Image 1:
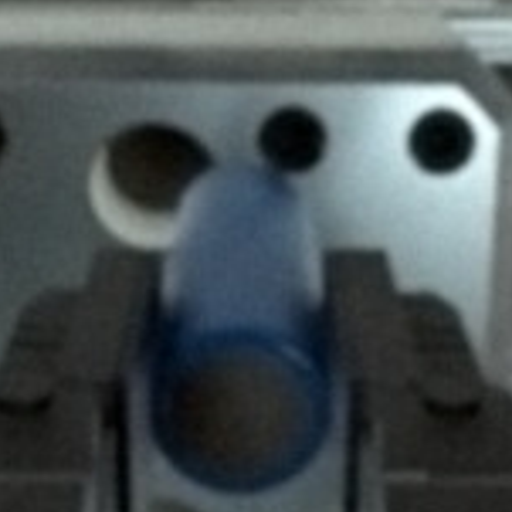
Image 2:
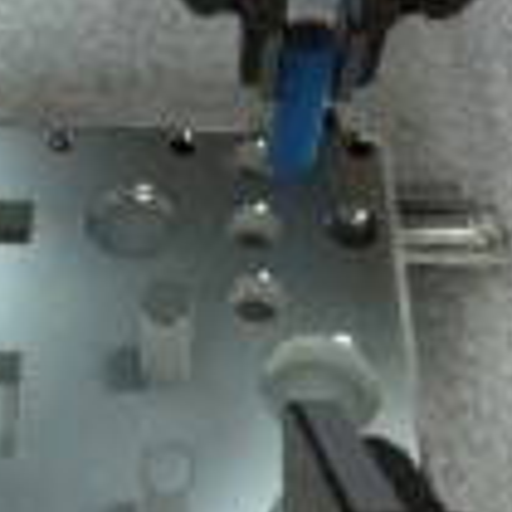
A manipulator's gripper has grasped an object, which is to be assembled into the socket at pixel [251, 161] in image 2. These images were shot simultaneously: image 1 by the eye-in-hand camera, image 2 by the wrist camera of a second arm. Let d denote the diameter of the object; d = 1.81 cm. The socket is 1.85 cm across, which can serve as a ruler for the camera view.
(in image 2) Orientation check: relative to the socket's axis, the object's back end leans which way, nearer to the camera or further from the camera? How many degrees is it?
further, 1 degree
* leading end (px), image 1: (244, 224)
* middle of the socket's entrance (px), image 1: (154, 186)
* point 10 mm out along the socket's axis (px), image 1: (149, 207)
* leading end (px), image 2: (288, 156)
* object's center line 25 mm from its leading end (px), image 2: (296, 112)
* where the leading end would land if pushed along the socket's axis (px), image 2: (286, 168)
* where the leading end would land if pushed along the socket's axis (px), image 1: (244, 207)
